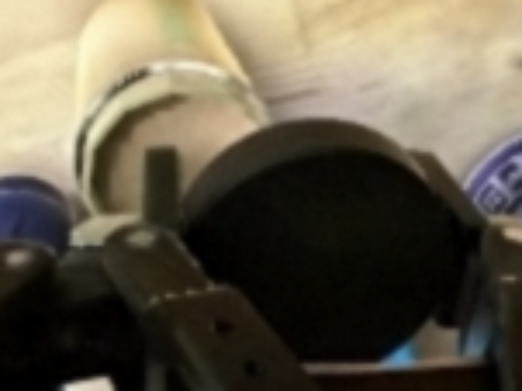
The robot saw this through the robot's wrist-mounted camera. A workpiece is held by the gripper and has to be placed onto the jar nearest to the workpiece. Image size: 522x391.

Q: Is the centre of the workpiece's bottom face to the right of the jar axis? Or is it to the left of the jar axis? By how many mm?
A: 20 mm right
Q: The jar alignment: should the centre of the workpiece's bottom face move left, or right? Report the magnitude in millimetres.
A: 20 mm left
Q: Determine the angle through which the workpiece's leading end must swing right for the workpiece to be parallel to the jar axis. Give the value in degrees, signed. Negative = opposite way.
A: -4
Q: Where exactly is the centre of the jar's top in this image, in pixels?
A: (182, 181)
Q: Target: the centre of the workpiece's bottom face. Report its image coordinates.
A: (306, 240)
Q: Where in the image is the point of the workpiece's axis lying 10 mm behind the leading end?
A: (315, 270)
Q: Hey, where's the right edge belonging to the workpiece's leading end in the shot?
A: (433, 199)
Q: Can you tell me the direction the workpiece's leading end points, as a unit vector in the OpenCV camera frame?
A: [-0.02, -0.40, 0.92]
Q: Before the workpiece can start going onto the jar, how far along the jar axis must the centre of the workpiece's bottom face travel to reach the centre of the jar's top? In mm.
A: 31 mm
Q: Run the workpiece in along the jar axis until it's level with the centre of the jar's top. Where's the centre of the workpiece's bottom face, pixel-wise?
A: (272, 168)
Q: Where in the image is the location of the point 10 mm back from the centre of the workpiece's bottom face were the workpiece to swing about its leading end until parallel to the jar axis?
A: (320, 269)
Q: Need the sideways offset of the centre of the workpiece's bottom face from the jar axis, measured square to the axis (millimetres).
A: 20
